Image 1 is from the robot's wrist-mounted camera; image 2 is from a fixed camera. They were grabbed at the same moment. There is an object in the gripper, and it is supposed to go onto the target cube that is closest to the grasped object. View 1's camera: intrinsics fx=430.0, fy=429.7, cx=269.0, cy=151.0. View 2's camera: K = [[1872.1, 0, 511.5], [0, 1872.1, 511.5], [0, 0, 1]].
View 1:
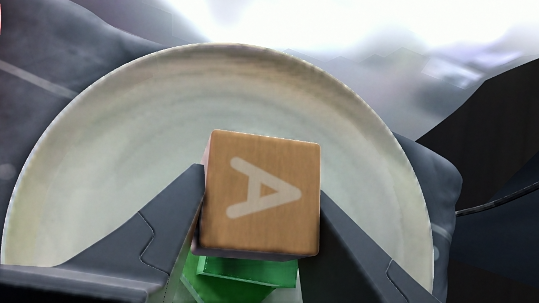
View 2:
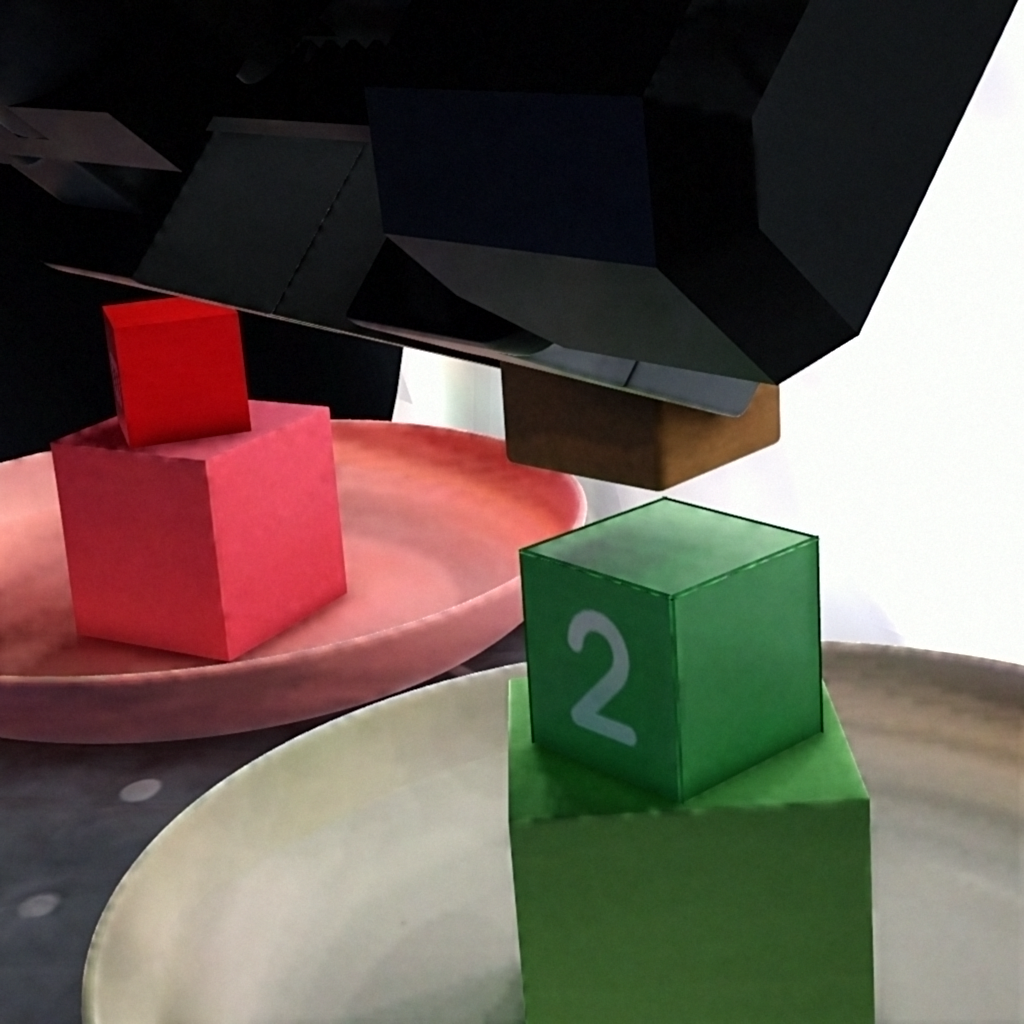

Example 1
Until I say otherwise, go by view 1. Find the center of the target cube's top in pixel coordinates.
(257, 232)
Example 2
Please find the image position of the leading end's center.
(242, 210)
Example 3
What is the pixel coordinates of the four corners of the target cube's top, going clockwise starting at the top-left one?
(220, 178), (307, 196), (296, 288), (202, 272)
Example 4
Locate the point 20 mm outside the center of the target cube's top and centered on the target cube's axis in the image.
(273, 224)
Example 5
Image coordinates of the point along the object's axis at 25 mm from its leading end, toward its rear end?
(261, 193)
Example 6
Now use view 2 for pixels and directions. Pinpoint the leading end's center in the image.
(644, 454)
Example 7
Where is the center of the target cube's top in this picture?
(667, 544)
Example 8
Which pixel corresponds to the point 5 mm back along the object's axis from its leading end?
(642, 420)
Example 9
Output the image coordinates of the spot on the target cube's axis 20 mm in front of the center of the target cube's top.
(661, 409)
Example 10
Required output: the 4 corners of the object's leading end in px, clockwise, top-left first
(502, 464), (629, 417), (785, 443), (661, 496)
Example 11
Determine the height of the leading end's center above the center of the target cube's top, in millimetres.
11.1 mm
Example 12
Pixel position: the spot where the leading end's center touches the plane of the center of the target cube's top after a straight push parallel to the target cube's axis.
(647, 526)
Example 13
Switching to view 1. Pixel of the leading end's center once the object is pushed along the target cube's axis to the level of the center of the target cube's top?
(236, 215)
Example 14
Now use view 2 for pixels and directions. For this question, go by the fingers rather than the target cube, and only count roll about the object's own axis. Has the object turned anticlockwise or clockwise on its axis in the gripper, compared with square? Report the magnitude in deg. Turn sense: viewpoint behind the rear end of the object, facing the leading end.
anticlockwise, 5 deg
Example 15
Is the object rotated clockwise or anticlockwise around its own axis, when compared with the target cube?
anticlockwise
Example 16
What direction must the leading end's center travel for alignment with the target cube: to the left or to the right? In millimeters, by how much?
right, 2.8 mm
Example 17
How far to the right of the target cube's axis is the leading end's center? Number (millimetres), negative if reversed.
-2.8
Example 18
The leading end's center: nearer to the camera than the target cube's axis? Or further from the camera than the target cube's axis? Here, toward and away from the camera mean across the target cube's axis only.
further
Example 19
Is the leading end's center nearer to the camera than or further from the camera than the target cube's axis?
further
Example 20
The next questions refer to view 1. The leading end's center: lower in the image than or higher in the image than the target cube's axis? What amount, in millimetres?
higher, 5.3 mm
